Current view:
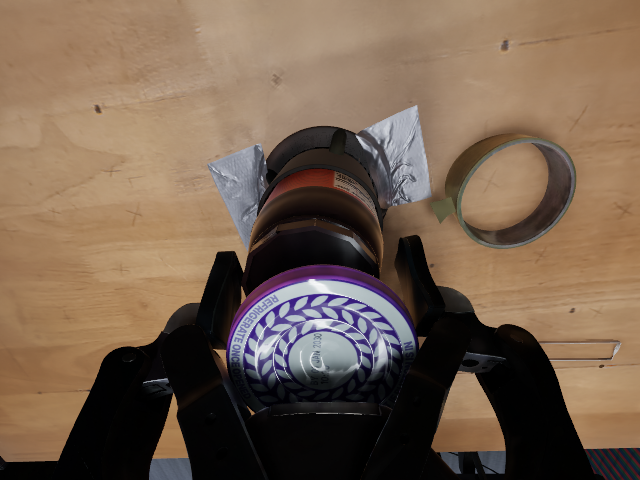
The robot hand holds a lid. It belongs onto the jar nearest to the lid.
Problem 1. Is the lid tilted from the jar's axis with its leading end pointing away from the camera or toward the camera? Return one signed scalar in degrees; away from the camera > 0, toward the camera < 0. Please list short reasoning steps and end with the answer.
Leading end at [322, 349]
10 mm back along its center line: [323, 369]
If it were straight, that would be at [321, 371]
The difference has a component of 2.9 px toward the camera
At about 2.14 px/mm, that's 2.9 / 2.14 = 1.4 mm
Its tail end leans asin(1.4 / 10) = 8° that way, so its leading end points away from the camera
Answer: 8

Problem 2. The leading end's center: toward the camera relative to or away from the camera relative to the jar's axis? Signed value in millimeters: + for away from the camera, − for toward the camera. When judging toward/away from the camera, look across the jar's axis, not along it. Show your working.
Leading end at [322, 349], jar at [310, 289]
Gap along the axis ≈ 27.5 mm
Pushed straight on, it lands at [325, 301]
Its miss has a component of 10.8 px away from the camera
Scale that way ≈ 1.87 px/mm
Offset = 10.8 / 1.87 = 5.8 mm
Answer: 5.8

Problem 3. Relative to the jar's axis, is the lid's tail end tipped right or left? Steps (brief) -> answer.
Leading end at [322, 349]
10 mm back along its center line: [323, 369]
If it were straight, that would be at [321, 371]
The difference has a component of 1.6 px right
At about 3.02 px/mm, that's 1.6 / 3.02 = 0.5 mm
Its tail end leans asin(0.5 / 10) = 3° that way, so its leading end points left
Answer: Right

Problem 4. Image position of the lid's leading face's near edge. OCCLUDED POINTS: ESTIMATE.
[331, 263]

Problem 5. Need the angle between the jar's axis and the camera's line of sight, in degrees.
36°

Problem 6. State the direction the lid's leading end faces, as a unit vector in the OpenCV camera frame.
[-0.01, -0.32, 0.95]

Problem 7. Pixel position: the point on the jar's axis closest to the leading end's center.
[304, 335]
